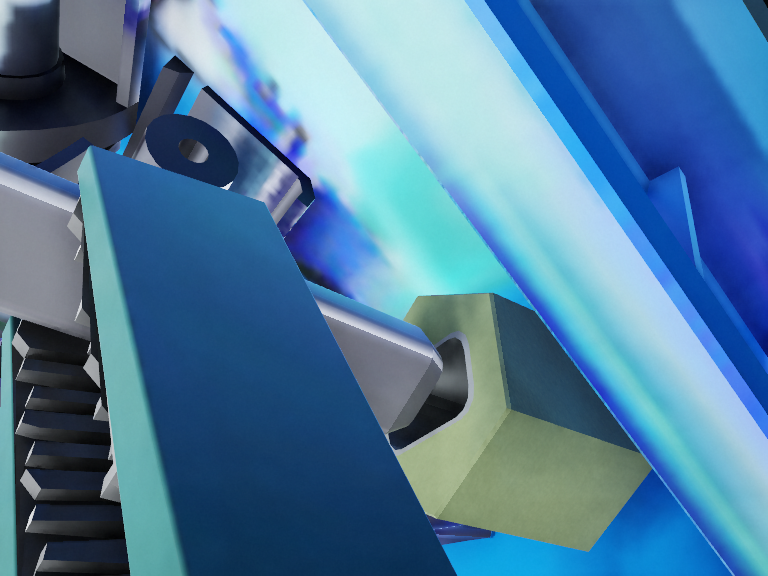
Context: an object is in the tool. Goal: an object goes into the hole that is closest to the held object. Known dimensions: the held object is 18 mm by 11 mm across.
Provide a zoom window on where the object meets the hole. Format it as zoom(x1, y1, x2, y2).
zoom(300, 250, 540, 490)
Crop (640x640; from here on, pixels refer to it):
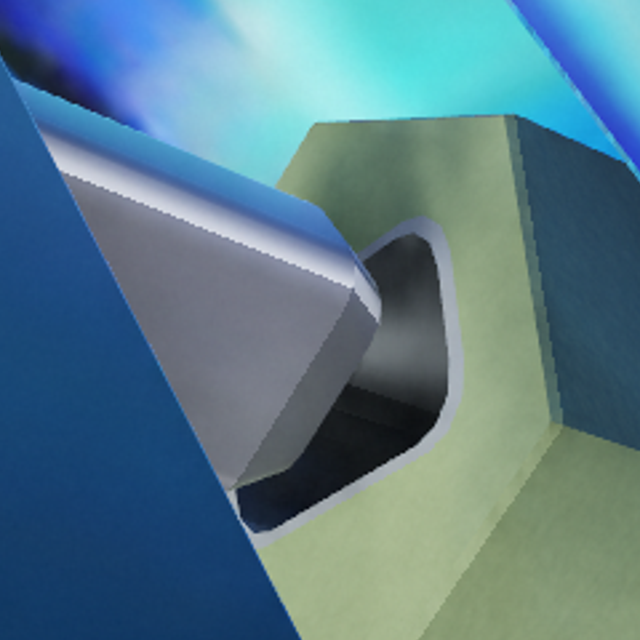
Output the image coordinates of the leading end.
[312, 366]
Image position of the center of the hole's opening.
[332, 385]
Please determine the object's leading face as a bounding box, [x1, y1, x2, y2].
[241, 248, 390, 487]
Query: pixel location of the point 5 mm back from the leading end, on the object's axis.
[248, 342]
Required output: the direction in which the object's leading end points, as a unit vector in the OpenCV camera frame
[0.82, 0.36, 0.45]
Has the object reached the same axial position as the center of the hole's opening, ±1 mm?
No
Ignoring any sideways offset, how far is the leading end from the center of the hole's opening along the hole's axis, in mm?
3.1 mm
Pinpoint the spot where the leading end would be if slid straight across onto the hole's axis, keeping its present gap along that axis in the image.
[295, 373]
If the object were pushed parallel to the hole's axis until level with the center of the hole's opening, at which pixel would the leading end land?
[350, 379]
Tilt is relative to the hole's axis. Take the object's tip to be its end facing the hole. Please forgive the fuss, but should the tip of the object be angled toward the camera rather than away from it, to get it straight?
No
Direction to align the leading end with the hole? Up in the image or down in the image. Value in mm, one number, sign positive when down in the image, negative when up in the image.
0.7
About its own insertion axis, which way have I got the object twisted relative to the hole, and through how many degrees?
Counterclockwise, through 32 degrees.
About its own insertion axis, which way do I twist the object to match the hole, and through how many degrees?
Clockwise, through 32 degrees.
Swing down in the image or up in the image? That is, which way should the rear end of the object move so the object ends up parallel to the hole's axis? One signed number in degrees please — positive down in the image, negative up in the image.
2
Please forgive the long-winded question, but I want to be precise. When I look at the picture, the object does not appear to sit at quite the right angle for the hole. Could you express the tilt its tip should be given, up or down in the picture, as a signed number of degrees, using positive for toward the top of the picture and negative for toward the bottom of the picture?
+2°
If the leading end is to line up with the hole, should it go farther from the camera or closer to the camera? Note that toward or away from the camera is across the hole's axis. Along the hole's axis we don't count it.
Farther
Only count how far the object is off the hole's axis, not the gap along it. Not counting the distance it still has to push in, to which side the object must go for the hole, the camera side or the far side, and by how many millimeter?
To the far side, 1.7 mm.
